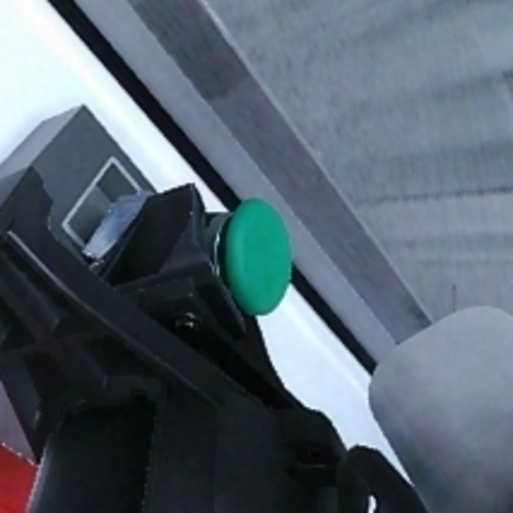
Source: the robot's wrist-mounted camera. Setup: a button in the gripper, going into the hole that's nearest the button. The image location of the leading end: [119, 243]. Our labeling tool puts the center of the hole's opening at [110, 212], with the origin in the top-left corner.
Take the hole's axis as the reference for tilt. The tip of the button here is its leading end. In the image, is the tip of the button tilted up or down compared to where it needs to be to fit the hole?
up

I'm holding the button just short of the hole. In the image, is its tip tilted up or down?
Up

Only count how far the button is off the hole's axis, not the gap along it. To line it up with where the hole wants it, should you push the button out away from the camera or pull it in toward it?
Push out

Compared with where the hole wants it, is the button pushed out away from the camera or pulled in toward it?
Pulled in

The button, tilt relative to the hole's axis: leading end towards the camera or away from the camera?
towards

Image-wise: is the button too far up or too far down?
Too far down

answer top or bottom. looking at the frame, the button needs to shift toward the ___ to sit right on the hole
top

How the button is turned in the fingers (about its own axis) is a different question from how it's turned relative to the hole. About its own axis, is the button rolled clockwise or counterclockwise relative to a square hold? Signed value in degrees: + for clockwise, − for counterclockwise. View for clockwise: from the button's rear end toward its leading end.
-6
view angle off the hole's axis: 37°
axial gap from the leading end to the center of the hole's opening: 9.4 mm
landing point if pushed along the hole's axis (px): [106, 243]
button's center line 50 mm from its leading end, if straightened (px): [203, 241]
